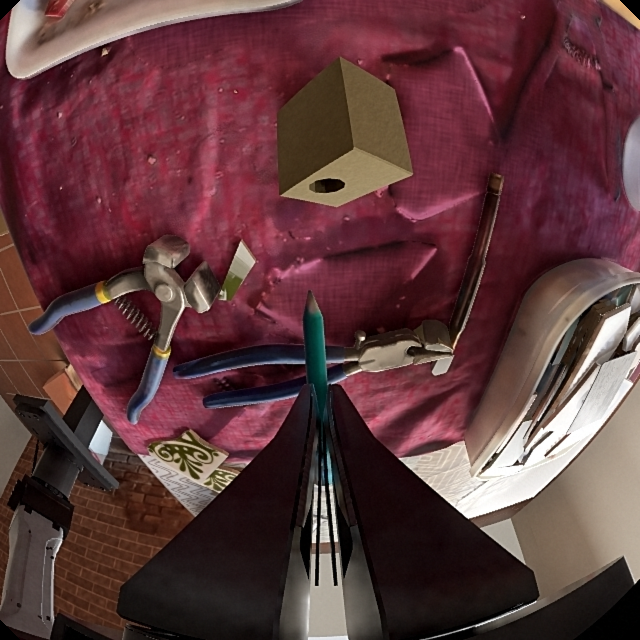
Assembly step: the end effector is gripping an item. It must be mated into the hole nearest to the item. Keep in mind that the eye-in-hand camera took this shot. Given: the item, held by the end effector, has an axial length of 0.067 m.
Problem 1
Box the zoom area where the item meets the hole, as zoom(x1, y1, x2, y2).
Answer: zoom(130, 80, 450, 400)
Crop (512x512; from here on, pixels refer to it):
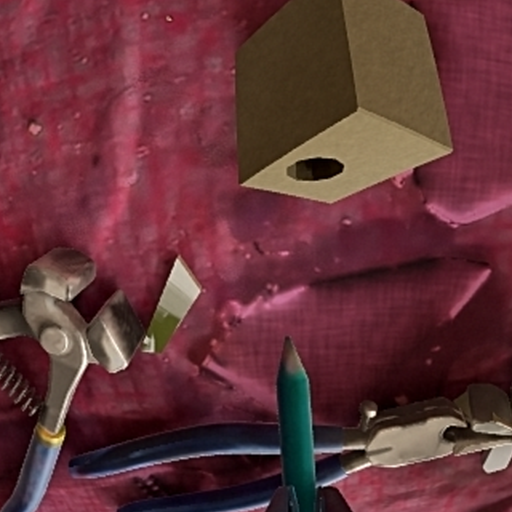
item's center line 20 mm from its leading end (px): (294, 433)
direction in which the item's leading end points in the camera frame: [-0.07, -1.00, 0.05]
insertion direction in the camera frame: [-0.07, -1.00, -0.02]
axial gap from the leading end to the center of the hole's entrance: 34.2 mm
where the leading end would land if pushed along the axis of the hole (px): (277, 183)
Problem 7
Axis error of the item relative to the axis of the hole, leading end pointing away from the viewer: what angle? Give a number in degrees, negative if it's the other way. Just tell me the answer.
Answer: +4
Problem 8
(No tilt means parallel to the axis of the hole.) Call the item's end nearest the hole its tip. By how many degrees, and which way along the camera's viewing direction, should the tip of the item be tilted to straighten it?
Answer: 4° toward the camera
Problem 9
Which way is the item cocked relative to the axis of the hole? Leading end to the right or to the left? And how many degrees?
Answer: 0°
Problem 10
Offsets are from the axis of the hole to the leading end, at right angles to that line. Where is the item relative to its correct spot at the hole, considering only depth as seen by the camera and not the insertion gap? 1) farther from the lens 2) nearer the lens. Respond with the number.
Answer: 1
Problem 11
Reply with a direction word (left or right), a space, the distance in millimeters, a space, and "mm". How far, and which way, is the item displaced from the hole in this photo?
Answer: left 8.3 mm
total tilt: 4°
